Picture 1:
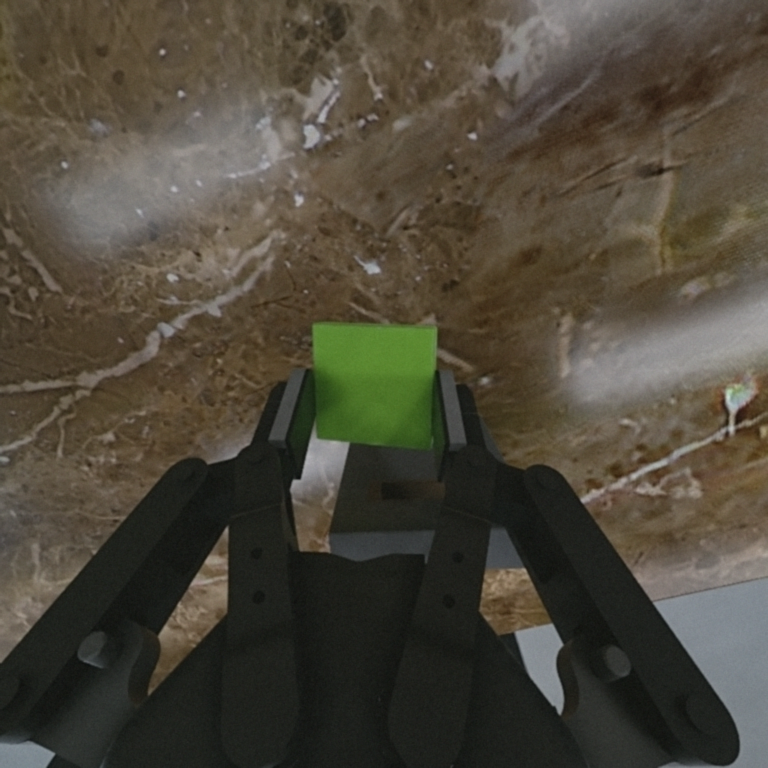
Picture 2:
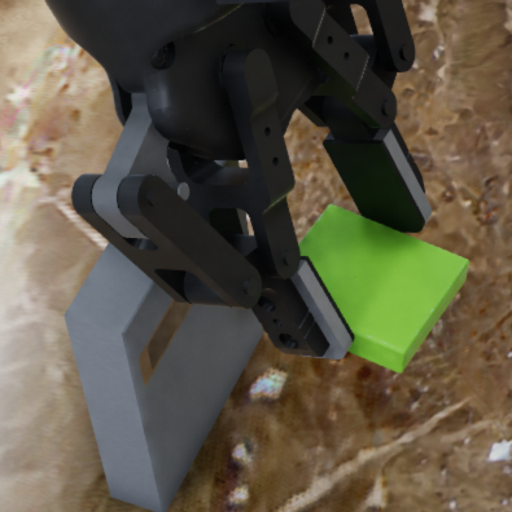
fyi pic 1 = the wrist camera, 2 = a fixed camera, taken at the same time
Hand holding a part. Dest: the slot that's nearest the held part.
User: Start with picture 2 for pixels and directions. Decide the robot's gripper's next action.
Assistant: Swing the part's rear end 7° up in the image and 3° closer to the camera, pivoting on its leading end. Twist it 10° counterclockwise, as seen from its rear end. Move the part 21.4 mm down in the image and 15.4 mm closer to the camera. Then guide it straight in.
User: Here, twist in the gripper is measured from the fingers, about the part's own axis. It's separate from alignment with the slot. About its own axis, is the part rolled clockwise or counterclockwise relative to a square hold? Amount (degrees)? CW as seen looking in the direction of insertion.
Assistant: Clockwise, 11°
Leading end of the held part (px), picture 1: [374, 441]
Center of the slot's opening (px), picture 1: [437, 488]
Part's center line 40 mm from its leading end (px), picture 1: [375, 346]
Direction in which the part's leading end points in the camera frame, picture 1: [-0.01, 0.97, 0.24]
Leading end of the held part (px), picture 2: [293, 256]
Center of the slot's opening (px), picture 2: [185, 297]
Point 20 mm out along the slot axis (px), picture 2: [244, 314]
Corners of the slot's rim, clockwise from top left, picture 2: [217, 225], [221, 250], [152, 370], [147, 347]
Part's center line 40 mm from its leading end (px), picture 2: [410, 306]
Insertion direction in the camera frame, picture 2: [-0.89, -0.27, 0.36]
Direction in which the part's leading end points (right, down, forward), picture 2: [-0.87, -0.39, 0.32]
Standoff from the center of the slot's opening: 24.9 mm
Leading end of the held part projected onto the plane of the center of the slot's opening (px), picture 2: [221, 236]
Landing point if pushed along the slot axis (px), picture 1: [378, 490]
